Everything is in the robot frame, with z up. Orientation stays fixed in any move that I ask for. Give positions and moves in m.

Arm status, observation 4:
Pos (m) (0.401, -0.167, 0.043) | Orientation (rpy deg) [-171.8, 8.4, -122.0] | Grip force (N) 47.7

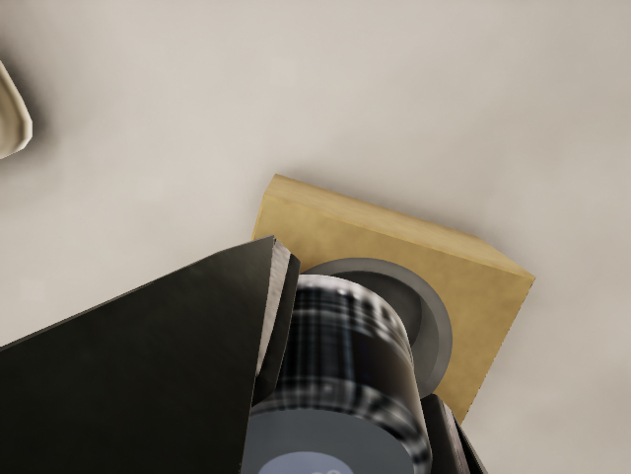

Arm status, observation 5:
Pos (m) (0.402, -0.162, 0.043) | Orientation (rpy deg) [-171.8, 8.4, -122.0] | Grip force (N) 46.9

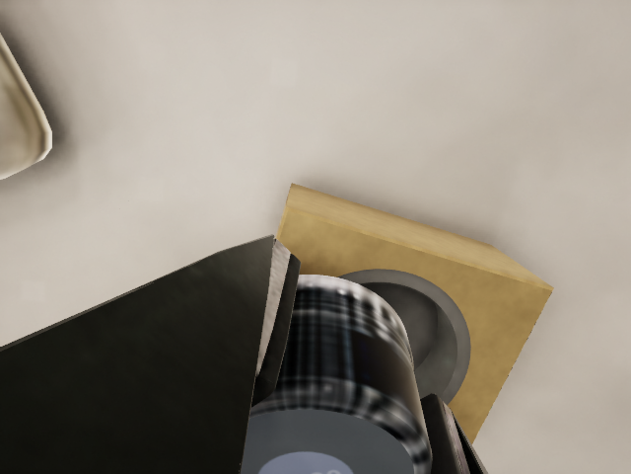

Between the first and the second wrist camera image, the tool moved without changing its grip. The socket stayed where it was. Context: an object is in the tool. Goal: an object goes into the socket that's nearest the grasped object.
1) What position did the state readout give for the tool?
(0.402, -0.162, 0.043)

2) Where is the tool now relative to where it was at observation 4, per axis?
(0.001, 0.005, 0.000)

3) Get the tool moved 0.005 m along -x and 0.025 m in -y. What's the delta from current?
(-0.005, -0.025, 0.000)
